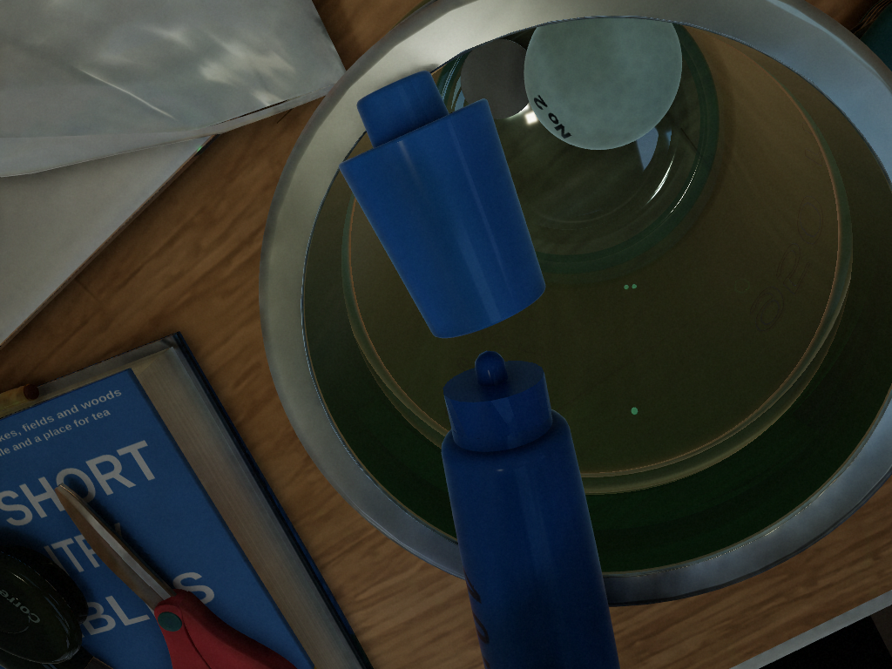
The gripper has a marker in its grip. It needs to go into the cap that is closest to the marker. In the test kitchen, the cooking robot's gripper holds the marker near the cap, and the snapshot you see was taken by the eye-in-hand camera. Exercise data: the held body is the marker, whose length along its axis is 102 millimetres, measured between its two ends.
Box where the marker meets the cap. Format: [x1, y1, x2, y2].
[200, 149, 720, 669]
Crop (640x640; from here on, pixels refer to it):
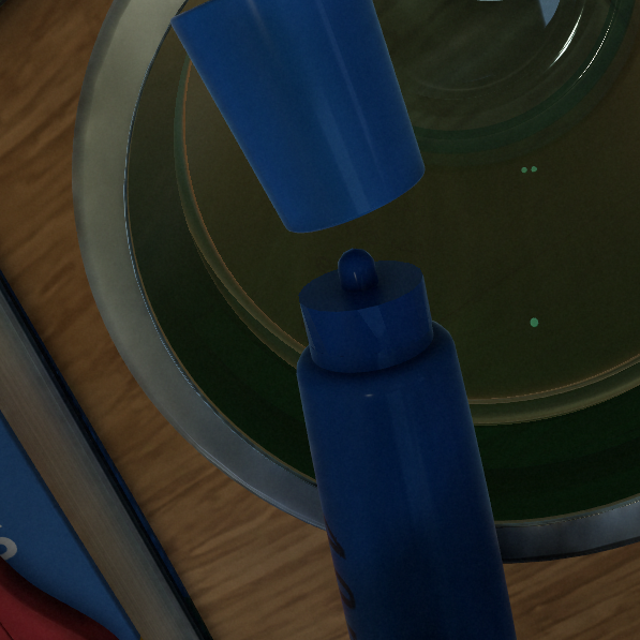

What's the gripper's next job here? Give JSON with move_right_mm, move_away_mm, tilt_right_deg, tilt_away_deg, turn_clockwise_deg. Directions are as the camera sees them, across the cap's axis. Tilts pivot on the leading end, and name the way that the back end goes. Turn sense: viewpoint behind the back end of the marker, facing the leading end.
{"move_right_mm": 2.2, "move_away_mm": -0.3, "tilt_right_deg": 11, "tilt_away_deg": -2, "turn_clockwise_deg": 0}

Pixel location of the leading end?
(352, 249)

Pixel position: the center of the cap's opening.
(355, 198)

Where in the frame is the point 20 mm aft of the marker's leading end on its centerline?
(390, 430)

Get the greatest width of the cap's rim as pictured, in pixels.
136

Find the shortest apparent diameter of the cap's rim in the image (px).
33

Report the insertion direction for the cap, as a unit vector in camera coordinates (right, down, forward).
[-0.40, -0.88, -0.25]

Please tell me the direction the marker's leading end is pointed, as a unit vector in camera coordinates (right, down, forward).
[-0.21, -0.93, -0.29]

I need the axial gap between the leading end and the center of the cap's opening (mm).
4.6

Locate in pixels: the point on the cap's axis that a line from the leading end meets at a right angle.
(374, 241)

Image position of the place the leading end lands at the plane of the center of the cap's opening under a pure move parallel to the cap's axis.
(334, 206)
